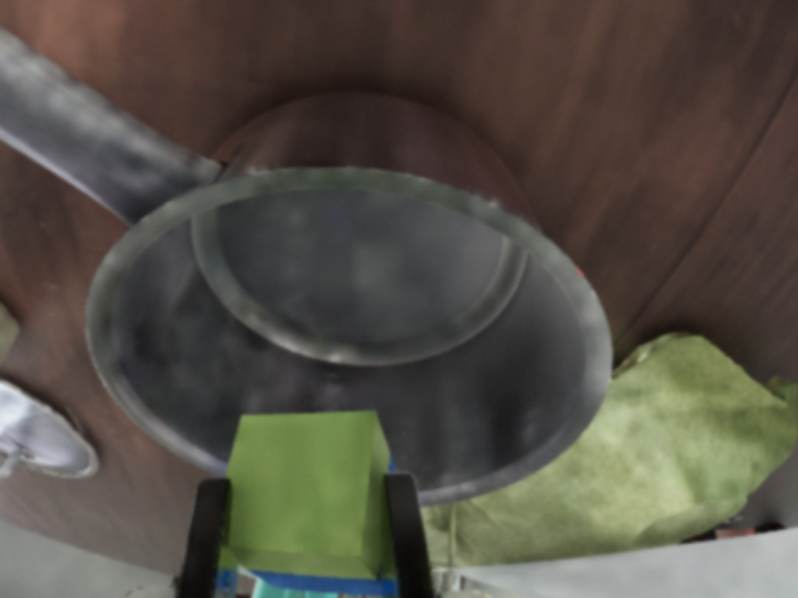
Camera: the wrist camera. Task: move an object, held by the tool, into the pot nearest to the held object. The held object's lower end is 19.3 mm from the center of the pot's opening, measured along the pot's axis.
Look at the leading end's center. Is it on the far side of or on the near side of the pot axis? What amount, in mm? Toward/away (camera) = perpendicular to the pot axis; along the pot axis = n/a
8.2 mm to the near side
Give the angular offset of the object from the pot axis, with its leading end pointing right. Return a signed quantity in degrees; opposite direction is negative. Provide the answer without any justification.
1
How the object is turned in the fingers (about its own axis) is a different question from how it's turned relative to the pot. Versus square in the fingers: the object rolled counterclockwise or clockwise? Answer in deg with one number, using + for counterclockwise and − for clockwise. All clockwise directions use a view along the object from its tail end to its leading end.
16
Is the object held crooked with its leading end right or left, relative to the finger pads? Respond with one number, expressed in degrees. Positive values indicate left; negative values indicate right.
-9
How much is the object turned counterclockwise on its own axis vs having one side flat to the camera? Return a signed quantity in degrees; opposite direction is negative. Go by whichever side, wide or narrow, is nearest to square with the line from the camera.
19
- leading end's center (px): [329, 454]
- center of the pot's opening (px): [340, 409]
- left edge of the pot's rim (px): [108, 377]
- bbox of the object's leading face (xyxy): [241, 409, 402, 486]
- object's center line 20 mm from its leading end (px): [317, 528]
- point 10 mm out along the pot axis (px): [336, 439]
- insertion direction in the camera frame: [0.17, -0.76, 0.62]
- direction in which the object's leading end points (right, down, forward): [0.18, -0.77, 0.61]
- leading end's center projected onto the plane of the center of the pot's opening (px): [337, 393]
